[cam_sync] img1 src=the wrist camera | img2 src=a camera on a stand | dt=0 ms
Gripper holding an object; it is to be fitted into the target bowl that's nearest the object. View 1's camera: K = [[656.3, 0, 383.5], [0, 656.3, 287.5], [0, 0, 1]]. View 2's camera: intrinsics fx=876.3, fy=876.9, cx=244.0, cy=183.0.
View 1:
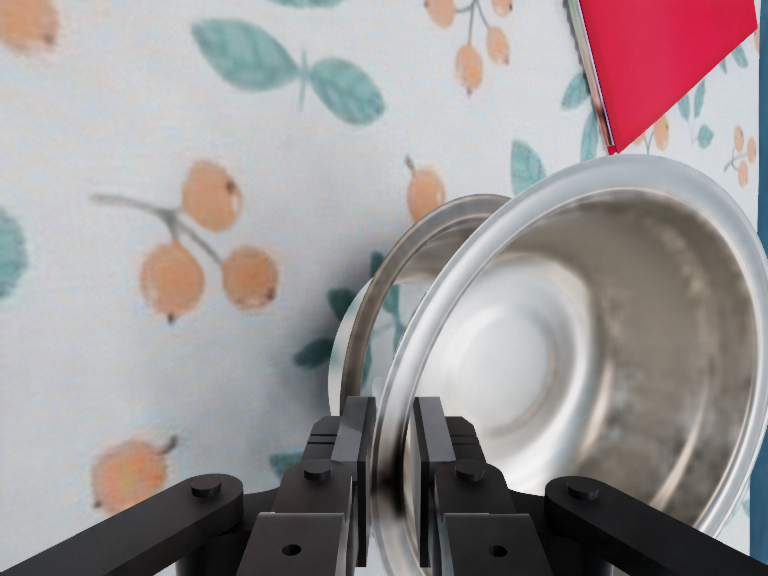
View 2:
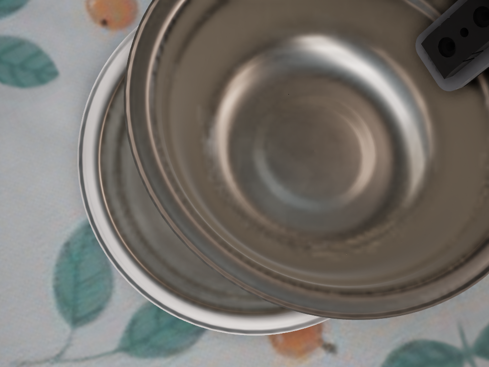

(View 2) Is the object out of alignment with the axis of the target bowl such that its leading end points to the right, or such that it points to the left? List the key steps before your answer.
Leading end at [313, 152]
30 mm back along its center line: [332, 119]
If it were straight, that would be at [319, 140]
The difference has a component of 14.4 px to the right
At about 3.15 px/mm, that's 14.4 / 3.15 = 4.6 mm
Its tail end leans asin(4.6 / 30) = 9° that way, so its leading end points to the left
Final answer: Left
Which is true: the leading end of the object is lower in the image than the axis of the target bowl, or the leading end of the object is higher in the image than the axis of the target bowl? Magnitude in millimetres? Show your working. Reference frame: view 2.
Leading end at [313, 152], target bowl at [254, 155]
Gap along the axis ≈ 19.1 mm
Pushed straight in, it lands at [309, 158]
Its miss has a component of 2.4 px toward the bottom of the picture
Scale that way ≈ 2.66 px/mm
Offset = 2.4 / 2.66 = 0.9 mm
Final answer: Lower, 0.9 mm
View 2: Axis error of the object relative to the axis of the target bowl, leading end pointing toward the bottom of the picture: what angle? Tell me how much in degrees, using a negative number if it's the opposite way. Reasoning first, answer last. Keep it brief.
Leading end at [313, 152]
30 mm back along its center line: [332, 119]
If it were straight, that would be at [319, 140]
The difference has a component of 21.8 px toward the top of the picture
At about 3.12 px/mm, that's 21.8 / 3.12 = 7.0 mm
Its tail end leans asin(7.0 / 30) = 13° that way, so its leading end points toward the bottom of the picture
Final answer: 13
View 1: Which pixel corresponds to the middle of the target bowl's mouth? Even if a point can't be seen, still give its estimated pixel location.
[490, 384]
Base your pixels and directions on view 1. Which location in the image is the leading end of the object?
[500, 371]
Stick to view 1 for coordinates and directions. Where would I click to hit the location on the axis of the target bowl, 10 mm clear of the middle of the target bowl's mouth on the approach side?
[513, 389]
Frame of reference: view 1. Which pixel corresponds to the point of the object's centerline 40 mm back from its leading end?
[595, 419]
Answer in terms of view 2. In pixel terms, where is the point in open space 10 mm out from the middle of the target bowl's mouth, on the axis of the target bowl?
[254, 152]
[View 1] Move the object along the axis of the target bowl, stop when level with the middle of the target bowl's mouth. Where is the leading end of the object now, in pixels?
[455, 363]
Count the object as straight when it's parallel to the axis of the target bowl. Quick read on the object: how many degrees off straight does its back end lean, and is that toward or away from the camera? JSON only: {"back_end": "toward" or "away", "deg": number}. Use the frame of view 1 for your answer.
{"back_end": "toward", "deg": 11}
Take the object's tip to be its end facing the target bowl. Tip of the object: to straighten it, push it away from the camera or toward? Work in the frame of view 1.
Toward
